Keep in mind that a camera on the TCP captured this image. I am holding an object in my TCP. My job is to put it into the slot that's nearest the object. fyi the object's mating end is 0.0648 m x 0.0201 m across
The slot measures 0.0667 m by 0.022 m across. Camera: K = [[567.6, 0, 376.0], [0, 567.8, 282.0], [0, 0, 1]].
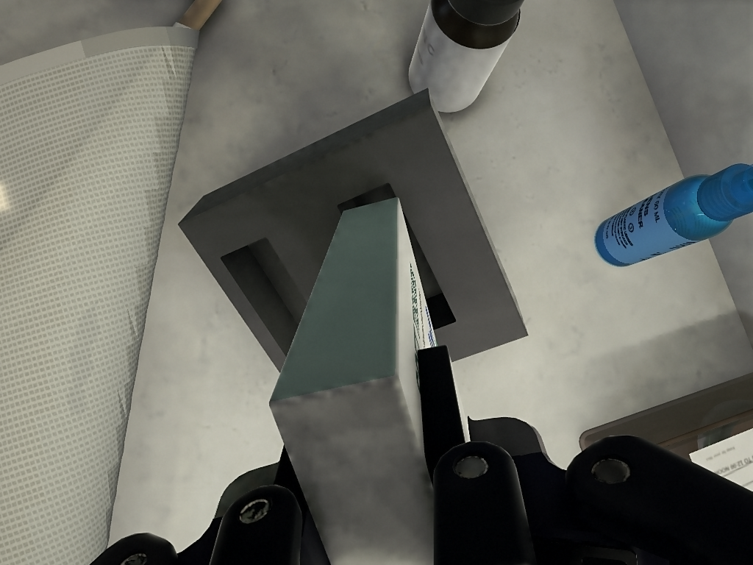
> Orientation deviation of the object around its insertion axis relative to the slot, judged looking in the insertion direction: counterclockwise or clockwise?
clockwise

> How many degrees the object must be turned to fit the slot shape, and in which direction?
10° counterclockwise

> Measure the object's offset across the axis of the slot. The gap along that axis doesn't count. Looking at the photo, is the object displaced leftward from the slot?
Yes

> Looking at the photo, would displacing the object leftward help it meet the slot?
No

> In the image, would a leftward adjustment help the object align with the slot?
No

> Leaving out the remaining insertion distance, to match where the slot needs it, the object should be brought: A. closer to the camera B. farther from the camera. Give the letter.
B

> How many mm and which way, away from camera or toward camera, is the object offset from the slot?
2.1 mm toward the camera.

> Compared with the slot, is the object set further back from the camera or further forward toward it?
Further forward

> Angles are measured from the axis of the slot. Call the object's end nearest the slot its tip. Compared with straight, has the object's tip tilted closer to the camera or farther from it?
Farther from the camera.

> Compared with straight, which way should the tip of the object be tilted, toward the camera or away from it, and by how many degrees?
Toward the camera, 8°

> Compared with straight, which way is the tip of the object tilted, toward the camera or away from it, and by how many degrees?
Away from the camera, 8°
